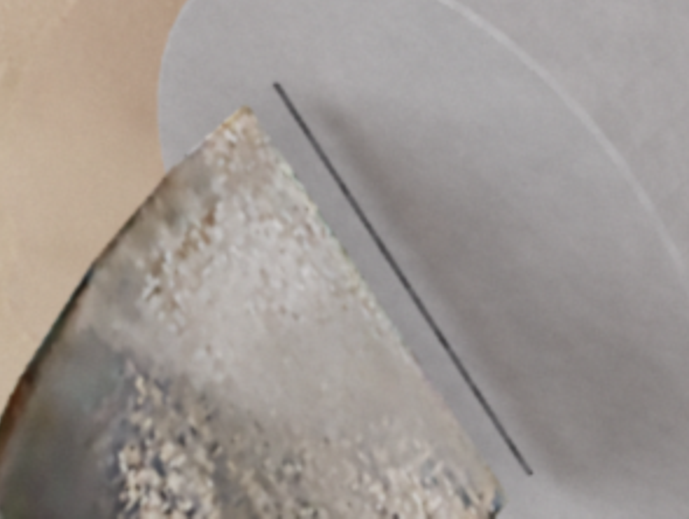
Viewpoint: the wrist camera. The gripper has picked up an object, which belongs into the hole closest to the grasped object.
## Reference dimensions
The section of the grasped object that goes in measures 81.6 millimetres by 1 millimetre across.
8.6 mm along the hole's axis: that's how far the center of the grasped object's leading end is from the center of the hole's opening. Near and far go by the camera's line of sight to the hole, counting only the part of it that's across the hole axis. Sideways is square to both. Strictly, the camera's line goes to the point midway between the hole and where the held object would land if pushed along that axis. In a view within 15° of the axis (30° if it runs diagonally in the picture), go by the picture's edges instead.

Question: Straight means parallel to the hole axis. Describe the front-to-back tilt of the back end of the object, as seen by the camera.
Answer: Leaning toward the camera

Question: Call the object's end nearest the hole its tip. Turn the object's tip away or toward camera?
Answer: toward

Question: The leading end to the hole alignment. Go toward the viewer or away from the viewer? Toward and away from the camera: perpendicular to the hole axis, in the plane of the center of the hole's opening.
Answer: Away

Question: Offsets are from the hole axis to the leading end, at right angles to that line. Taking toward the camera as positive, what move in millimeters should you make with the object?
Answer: -3 mm
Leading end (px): (377, 303)
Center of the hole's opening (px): (403, 279)
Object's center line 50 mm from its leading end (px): (206, 479)
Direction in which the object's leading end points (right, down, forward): [0.42, -0.30, 0.85]
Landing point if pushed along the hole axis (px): (410, 275)
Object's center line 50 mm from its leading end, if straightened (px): (156, 493)
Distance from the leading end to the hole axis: 3 mm
